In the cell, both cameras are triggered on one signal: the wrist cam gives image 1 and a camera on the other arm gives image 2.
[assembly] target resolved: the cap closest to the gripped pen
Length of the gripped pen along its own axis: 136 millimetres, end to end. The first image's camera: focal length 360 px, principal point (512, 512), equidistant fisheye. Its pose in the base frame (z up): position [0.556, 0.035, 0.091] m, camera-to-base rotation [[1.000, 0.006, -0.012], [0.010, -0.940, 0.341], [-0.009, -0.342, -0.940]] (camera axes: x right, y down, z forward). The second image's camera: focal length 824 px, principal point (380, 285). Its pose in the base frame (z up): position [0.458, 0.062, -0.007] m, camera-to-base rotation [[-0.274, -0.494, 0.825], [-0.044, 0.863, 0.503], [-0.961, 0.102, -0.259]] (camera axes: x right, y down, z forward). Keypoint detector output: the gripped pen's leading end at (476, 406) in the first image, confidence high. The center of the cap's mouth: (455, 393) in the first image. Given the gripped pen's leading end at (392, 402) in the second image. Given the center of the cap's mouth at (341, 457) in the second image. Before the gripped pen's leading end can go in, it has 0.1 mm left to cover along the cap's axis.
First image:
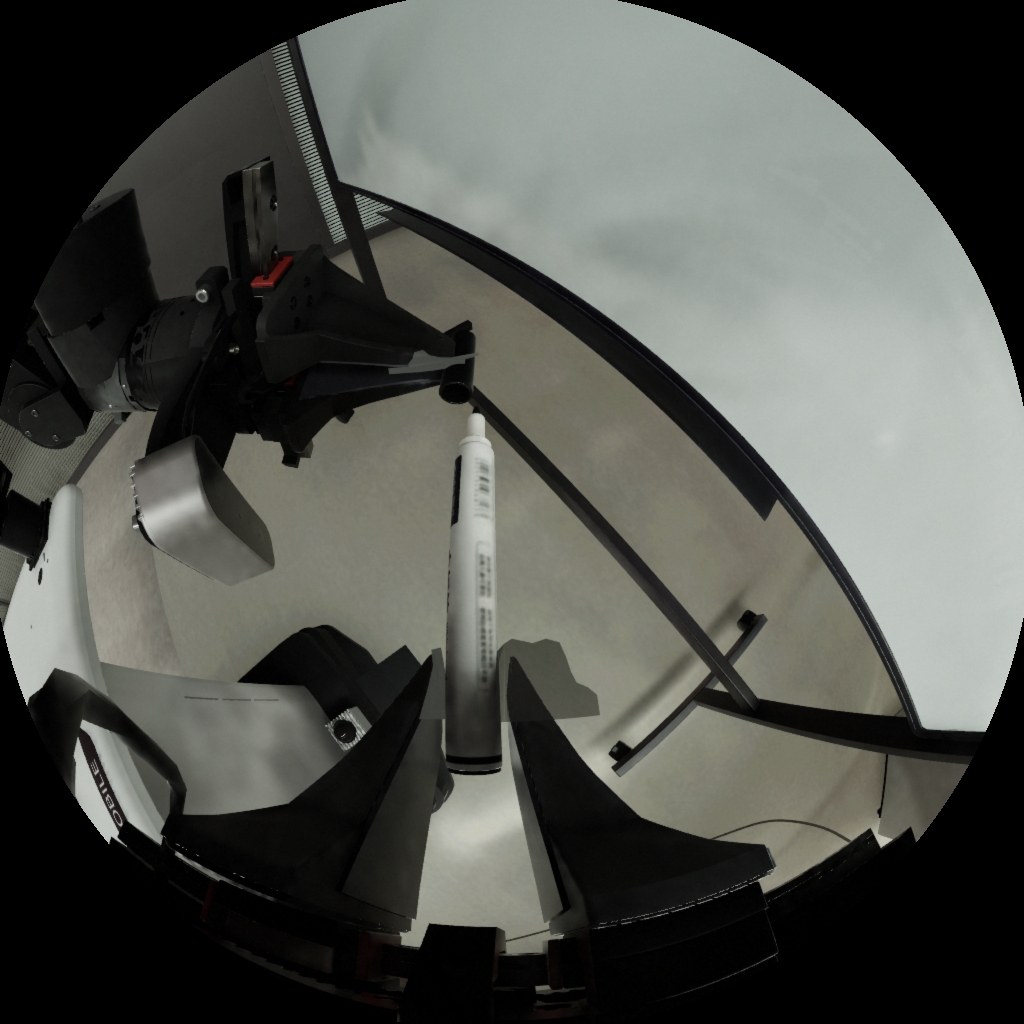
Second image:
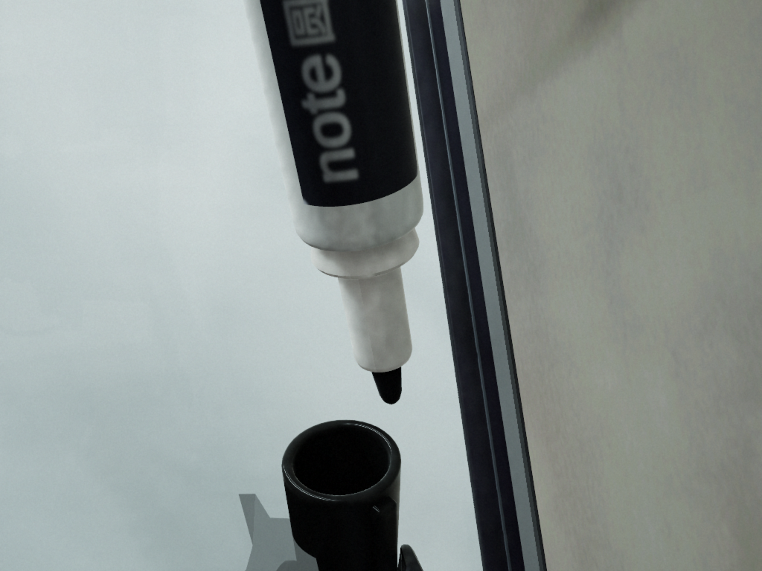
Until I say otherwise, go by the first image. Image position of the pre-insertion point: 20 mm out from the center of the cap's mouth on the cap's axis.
(450, 432)
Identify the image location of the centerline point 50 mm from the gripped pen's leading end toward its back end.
(473, 505)
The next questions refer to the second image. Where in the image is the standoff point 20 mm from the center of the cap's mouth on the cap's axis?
(334, 317)
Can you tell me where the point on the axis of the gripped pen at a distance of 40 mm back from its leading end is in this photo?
(339, 107)
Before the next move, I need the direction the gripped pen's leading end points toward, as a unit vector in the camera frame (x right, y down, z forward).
[0.15, 0.85, 0.50]
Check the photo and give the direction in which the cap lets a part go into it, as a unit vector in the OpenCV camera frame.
[0.01, 0.86, 0.52]
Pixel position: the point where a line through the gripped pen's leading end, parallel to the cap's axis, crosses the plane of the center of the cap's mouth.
(392, 402)
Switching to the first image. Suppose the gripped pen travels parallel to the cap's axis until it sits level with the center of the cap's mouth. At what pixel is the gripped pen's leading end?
(476, 406)
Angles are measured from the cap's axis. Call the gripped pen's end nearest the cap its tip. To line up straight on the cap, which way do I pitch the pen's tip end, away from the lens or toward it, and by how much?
Toward the lens, 8°
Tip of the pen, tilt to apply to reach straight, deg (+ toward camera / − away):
8°
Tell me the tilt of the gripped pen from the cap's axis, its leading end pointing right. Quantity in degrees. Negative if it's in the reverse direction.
-1
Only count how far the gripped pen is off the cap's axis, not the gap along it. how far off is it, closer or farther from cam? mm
farther, 7.2 mm
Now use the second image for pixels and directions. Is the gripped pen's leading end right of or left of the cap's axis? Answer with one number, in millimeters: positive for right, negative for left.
6.5
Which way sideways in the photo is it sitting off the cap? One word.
right
